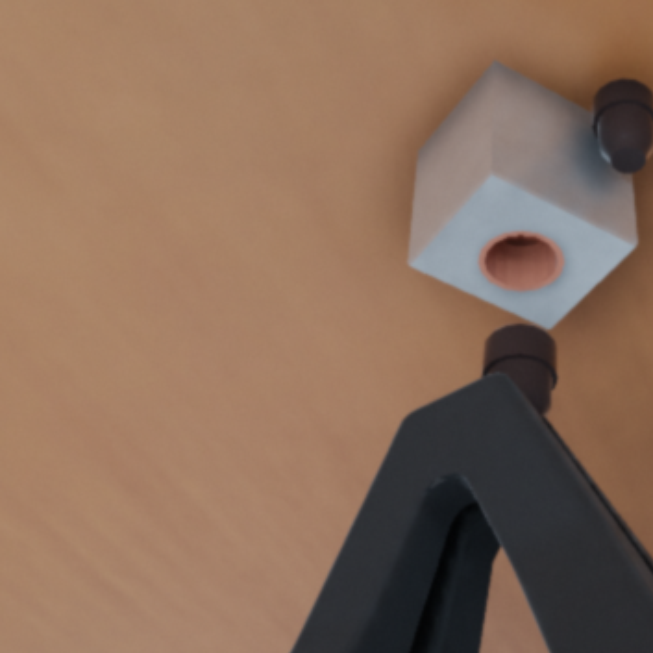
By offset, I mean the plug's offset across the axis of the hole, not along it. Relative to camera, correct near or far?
Far
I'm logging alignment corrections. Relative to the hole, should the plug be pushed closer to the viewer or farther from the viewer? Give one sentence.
It should be pushed farther from the viewer.
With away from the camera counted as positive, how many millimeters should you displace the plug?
2.6 mm
